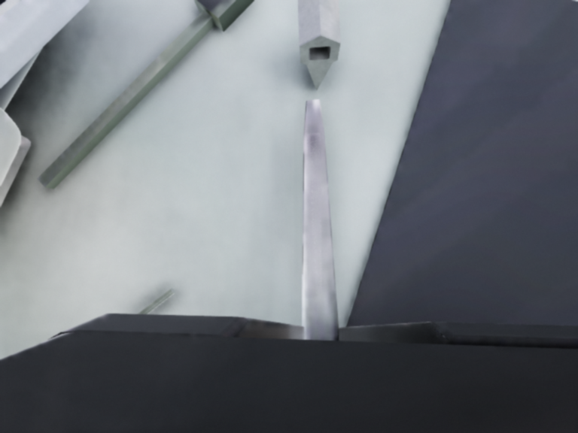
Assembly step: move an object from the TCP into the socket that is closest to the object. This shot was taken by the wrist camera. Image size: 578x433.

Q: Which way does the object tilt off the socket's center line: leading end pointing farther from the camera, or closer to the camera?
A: farther
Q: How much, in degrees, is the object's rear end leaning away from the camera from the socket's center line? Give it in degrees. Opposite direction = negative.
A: -5
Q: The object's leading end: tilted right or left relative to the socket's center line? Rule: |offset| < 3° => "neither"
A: neither
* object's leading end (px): (313,103)
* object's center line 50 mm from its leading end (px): (316,217)
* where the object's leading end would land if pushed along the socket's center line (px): (311,54)
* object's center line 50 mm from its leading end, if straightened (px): (317,219)
